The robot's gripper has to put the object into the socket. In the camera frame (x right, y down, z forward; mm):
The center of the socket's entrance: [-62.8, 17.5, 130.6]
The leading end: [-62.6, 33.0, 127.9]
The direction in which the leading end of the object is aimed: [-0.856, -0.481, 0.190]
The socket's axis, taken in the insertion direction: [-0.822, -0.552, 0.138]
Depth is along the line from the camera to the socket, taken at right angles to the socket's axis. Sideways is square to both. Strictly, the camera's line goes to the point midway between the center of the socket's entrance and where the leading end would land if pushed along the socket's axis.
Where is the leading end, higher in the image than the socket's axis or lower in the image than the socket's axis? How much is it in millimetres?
Lower, 12.2 mm
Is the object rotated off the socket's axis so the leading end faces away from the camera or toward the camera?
Away
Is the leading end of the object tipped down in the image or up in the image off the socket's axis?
Down
